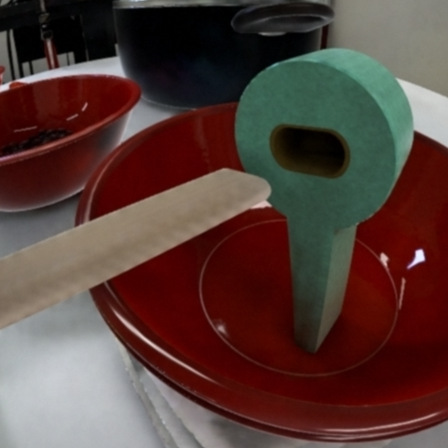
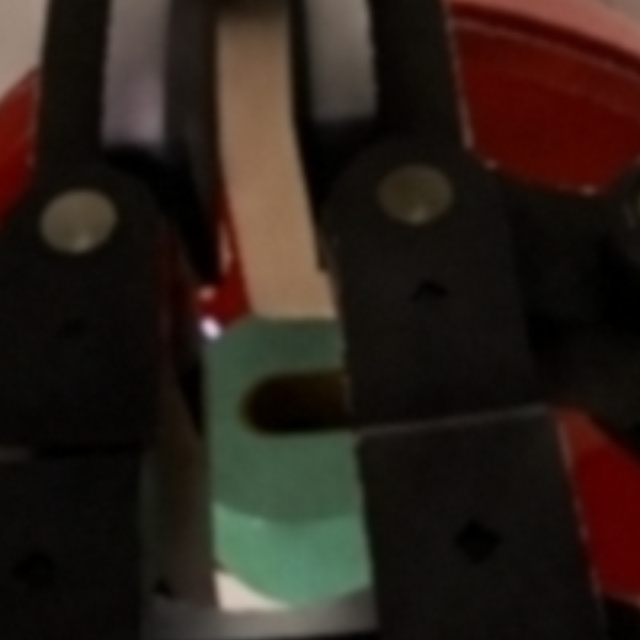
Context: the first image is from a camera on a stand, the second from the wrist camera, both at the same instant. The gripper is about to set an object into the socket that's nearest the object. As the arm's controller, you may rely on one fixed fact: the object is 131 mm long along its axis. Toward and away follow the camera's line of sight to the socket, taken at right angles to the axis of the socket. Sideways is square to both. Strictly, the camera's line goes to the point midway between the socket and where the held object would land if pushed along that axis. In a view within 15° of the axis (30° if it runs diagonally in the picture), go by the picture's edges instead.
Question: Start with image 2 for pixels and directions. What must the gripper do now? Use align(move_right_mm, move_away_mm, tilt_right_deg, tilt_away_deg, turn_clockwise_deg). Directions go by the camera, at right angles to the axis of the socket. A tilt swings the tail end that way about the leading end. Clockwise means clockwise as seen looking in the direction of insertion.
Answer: align(-2.4, 1.9, -4, 9, 0)
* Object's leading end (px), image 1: (246, 182)
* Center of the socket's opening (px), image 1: (307, 151)
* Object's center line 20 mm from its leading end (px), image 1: (162, 218)
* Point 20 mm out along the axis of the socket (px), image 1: (264, 187)
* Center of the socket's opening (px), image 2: (311, 402)
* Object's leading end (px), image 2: (301, 307)
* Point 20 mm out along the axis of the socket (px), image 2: (283, 311)
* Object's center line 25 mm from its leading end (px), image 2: (281, 188)
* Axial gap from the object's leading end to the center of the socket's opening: 21.8 mm
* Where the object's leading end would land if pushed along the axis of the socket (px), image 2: (330, 407)
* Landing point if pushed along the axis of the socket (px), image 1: (297, 144)
